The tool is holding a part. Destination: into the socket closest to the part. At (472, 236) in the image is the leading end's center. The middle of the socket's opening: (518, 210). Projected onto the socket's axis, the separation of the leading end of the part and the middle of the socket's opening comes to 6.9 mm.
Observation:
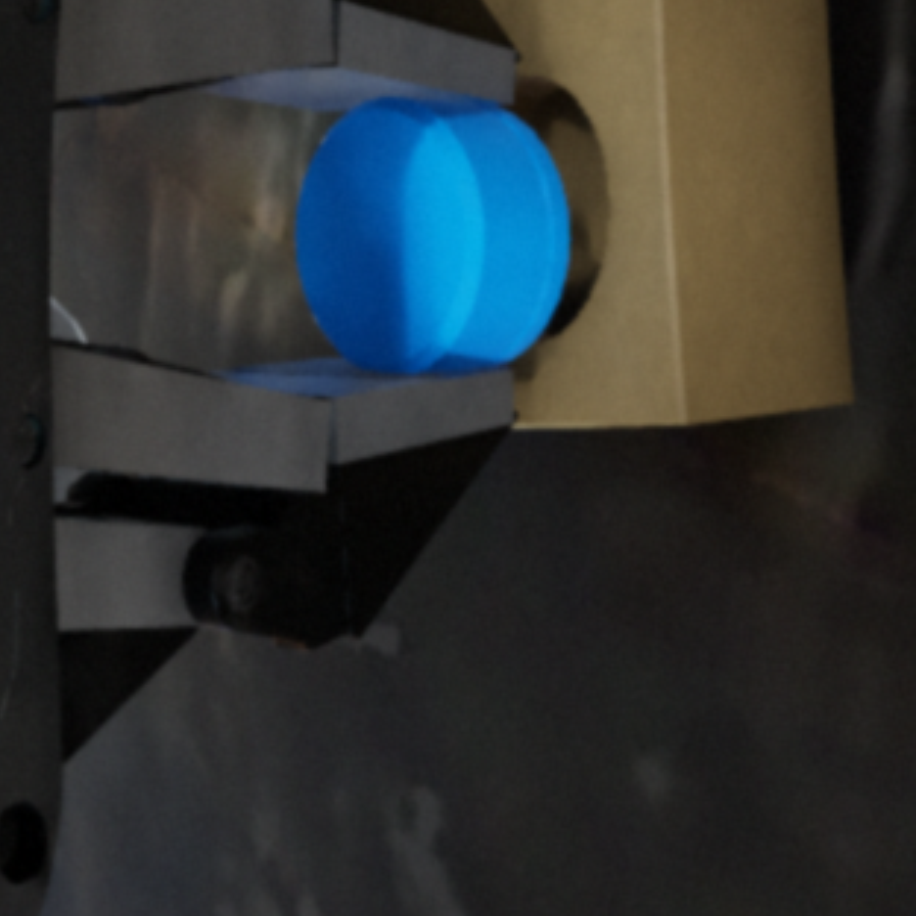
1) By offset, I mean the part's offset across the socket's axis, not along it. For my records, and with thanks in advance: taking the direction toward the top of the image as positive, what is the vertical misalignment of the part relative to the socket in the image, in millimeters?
-3.0 mm

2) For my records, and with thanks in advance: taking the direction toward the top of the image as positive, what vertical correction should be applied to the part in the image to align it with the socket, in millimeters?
+3.0 mm

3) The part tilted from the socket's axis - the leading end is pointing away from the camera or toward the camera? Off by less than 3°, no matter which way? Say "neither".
away

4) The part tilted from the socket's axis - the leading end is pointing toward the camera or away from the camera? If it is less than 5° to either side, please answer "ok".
away

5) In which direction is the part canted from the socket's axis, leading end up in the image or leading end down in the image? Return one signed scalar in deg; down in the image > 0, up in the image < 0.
-1
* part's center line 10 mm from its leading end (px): (411, 236)
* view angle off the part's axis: 43°
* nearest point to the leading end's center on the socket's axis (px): (472, 209)
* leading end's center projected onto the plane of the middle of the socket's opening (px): (517, 236)
